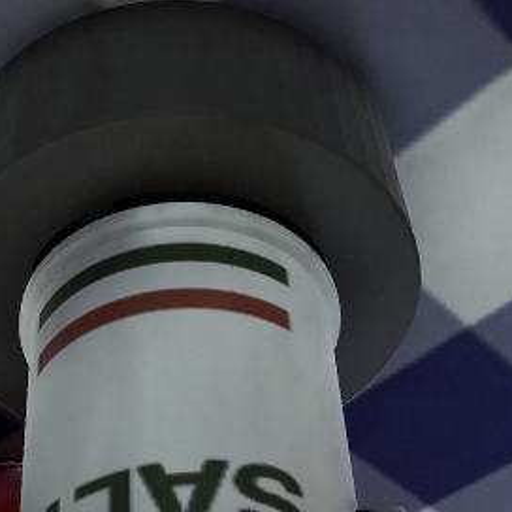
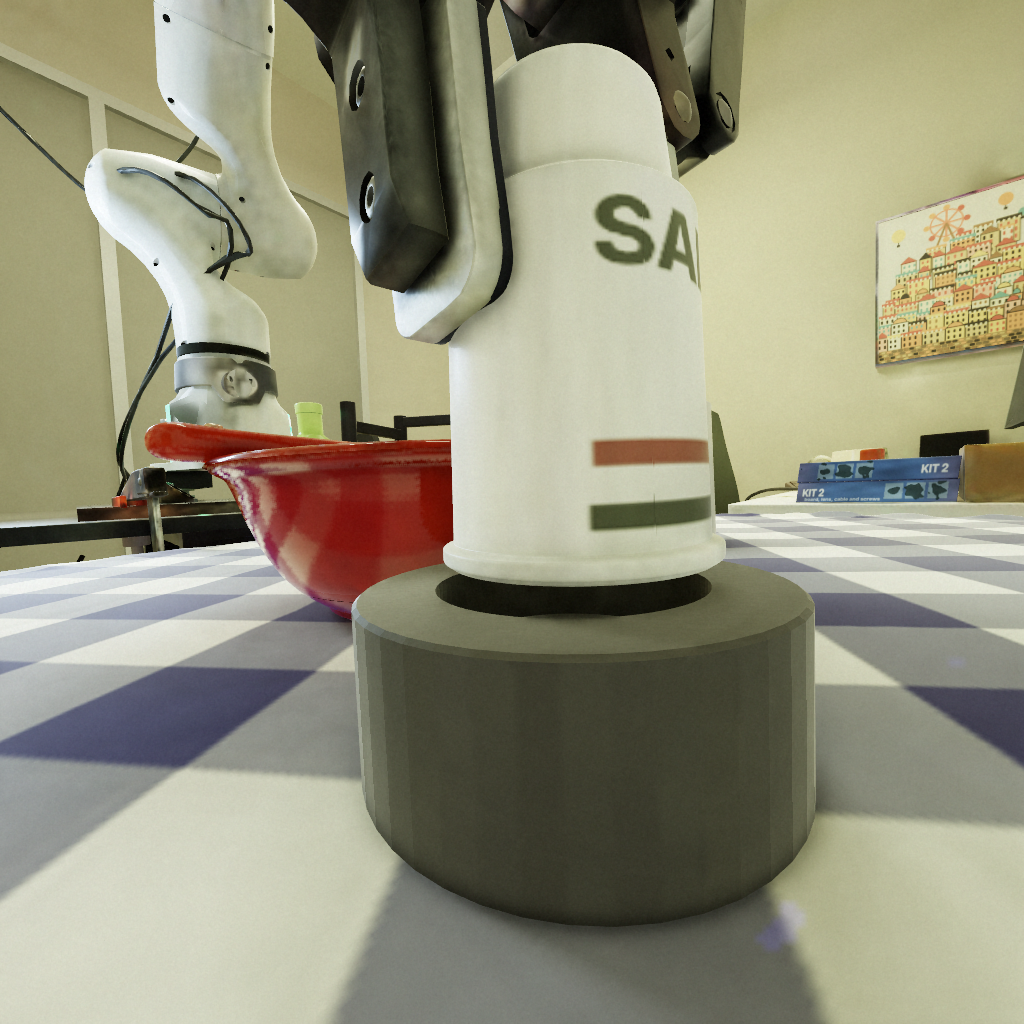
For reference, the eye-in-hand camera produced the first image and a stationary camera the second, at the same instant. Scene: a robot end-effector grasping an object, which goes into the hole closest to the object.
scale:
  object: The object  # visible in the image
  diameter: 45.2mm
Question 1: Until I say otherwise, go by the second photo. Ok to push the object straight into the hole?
No. Shift the object 1.9 mm left and 2.0 mm away from the camera. Then slide it straight in.
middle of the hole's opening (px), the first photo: [180, 310]
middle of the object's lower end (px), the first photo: [181, 318]
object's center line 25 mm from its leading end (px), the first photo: [187, 462]
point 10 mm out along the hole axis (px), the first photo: [181, 361]
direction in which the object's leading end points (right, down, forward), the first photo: [-0.07, -0.66, 0.75]
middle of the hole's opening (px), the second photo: [568, 580]
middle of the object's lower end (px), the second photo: [578, 557]
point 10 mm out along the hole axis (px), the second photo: [566, 523]
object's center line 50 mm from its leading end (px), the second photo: [568, 252]
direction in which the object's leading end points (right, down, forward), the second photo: [0.04, 1.00, 0.07]
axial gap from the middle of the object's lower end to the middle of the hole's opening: 4.2 mm
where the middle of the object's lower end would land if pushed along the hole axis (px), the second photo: [579, 582]
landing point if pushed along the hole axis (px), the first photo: [180, 297]
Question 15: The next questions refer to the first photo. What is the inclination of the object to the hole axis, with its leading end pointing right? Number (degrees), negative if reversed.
-1
